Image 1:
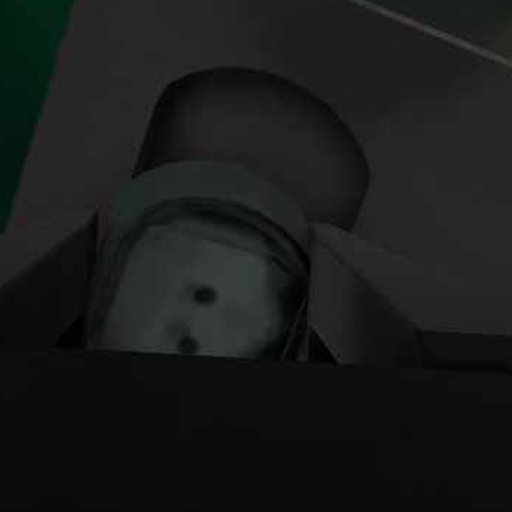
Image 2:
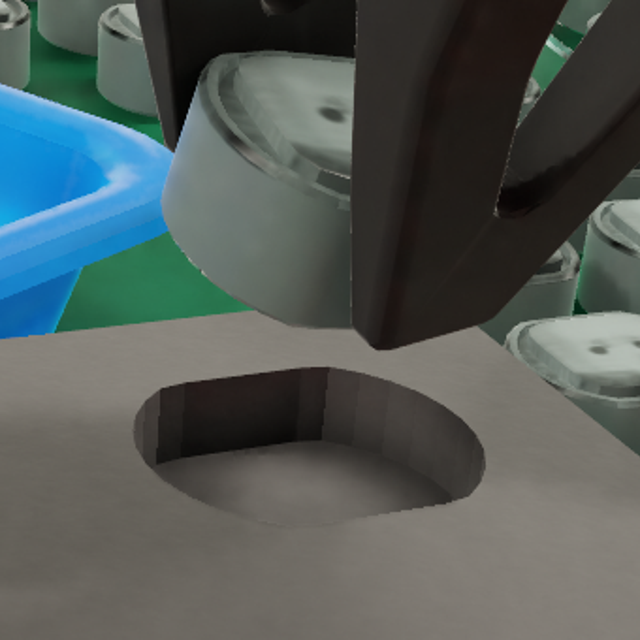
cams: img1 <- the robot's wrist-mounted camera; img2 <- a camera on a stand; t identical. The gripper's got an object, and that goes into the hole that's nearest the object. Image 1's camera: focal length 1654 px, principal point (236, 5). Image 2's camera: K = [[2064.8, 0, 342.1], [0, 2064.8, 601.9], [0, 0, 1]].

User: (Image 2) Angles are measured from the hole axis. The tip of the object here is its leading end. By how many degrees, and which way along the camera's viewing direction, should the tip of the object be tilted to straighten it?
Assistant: 8° toward the camera
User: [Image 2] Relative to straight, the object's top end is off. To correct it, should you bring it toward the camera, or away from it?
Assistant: away
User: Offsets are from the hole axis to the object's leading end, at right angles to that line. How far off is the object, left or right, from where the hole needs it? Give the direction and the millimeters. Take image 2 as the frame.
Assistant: 1.5 mm left
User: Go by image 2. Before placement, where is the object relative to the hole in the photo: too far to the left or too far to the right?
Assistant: It's too far to the left.
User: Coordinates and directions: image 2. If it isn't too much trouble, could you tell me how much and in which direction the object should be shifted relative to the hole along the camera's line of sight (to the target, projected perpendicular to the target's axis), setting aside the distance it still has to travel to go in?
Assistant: 1.3 mm away from the camera
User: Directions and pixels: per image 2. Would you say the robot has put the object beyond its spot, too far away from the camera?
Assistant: No
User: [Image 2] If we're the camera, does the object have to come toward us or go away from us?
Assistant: away from us
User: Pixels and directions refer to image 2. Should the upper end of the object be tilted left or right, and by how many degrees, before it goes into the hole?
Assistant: Left, 14 degrees
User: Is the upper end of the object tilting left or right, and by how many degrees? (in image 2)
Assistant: Right, 14 degrees
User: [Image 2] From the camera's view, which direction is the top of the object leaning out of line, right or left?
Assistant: Right
